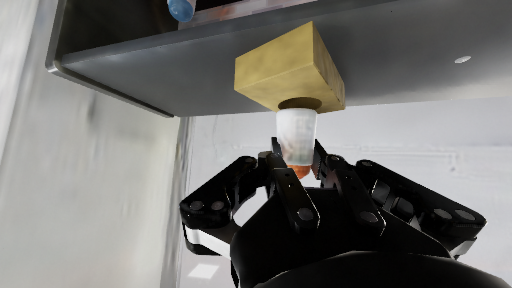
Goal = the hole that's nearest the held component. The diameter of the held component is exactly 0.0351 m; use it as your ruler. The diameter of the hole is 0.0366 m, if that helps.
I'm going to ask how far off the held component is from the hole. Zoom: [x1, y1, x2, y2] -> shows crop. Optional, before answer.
[250, 80, 360, 190]
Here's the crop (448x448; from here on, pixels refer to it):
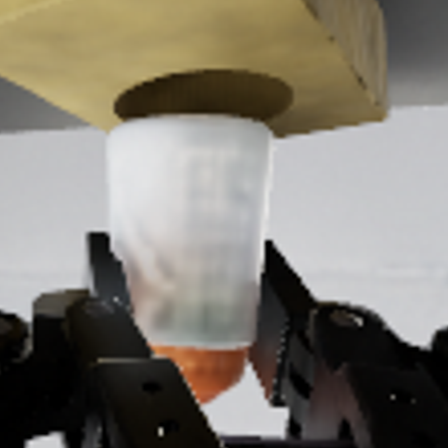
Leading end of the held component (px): (189, 128)
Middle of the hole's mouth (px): (201, 105)
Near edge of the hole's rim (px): (201, 69)
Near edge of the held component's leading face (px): (187, 111)
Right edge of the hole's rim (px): (294, 100)
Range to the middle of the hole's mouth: 15.8 cm
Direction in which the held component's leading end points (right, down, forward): [0.04, -1.00, 0.00]
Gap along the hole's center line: 0.0028 m
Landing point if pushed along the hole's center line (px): (189, 115)
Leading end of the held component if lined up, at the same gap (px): (201, 118)

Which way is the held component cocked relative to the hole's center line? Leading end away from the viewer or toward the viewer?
Toward

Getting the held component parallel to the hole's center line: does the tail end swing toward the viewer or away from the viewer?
Toward

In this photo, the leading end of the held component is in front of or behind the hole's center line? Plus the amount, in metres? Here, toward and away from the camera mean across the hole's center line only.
Hard to tell from this view: somewhere between 0.0040 m behind and 0.0140 m behind. A closer look or another angle would help.
